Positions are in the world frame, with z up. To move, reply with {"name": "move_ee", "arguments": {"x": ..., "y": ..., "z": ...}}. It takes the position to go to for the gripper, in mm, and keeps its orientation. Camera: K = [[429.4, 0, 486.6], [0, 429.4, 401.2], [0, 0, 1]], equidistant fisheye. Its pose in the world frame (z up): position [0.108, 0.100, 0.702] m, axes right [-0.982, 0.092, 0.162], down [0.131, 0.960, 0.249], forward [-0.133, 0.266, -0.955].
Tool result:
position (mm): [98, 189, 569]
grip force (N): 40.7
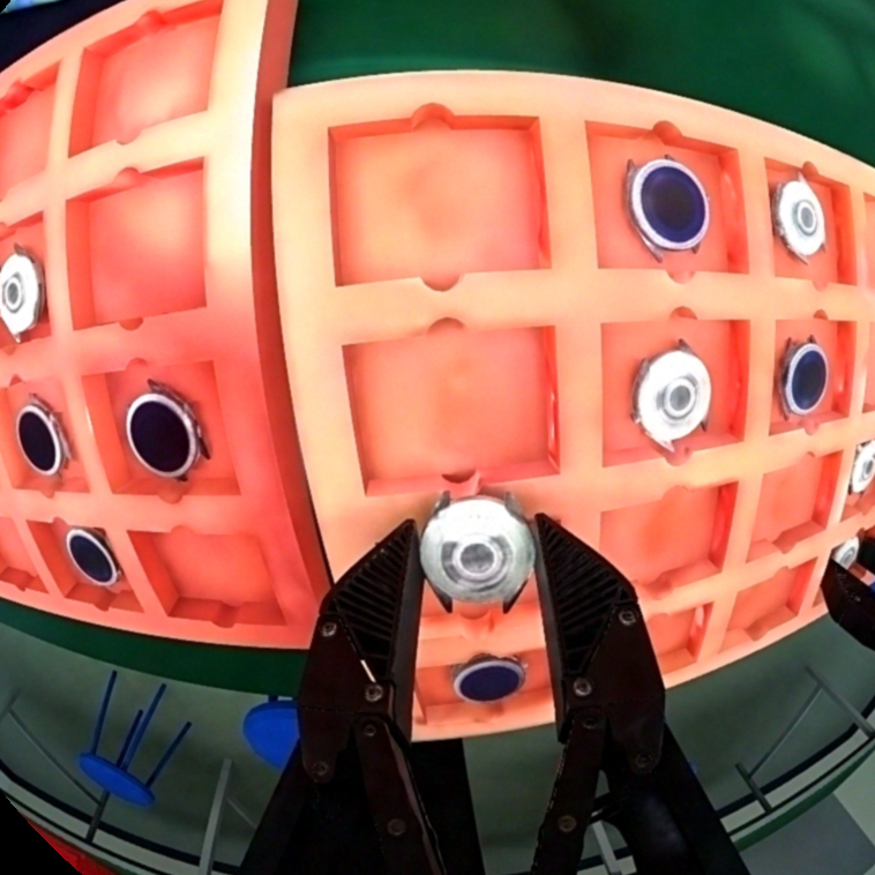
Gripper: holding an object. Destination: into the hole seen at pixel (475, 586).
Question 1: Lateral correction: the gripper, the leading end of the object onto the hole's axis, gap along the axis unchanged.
{"name": "move_ee", "arguments": {"x": 100, "y": 223, "z": 569}}

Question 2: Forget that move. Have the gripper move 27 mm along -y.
{"name": "move_ee", "arguments": {"x": 98, "y": 162, "z": 569}}
